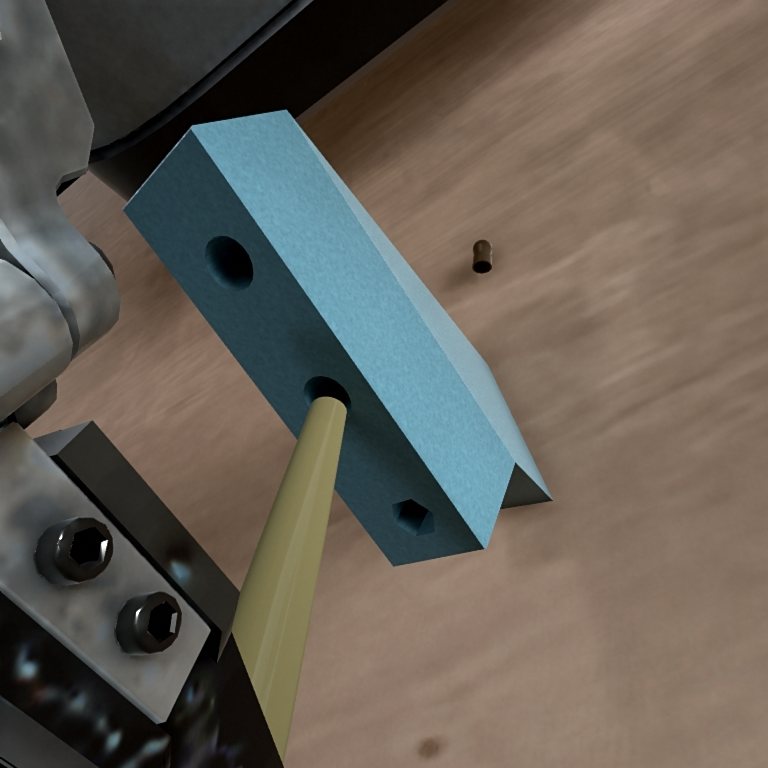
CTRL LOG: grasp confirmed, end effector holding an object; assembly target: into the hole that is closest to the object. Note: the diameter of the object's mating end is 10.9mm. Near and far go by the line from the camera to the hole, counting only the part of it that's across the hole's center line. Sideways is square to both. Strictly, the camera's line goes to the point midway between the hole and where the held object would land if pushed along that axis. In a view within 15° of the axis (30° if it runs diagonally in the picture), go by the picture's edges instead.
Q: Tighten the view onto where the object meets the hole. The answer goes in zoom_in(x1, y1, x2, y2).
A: zoom_in(150, 310, 410, 570)
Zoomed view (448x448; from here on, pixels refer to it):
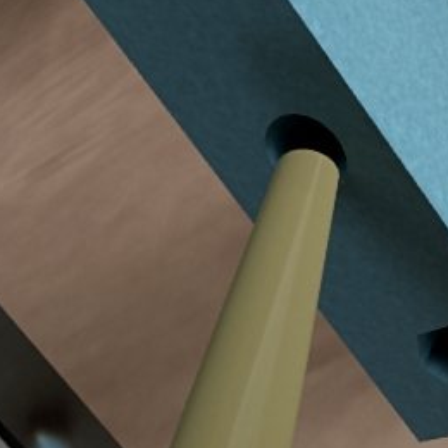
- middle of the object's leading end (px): (308, 171)
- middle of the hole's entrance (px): (305, 154)
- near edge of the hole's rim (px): (328, 128)
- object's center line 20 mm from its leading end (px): (276, 288)
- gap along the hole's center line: 1.6 mm
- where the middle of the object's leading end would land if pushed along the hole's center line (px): (313, 165)
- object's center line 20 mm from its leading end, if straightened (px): (230, 258)

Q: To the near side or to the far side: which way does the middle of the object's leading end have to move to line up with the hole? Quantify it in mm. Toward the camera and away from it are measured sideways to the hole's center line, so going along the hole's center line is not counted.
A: 0.5 mm to the near side

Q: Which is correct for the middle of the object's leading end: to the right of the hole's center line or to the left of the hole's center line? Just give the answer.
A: right

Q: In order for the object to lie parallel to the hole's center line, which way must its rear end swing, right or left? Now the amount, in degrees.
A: 19° left

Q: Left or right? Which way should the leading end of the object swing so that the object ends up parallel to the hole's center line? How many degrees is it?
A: 19° right
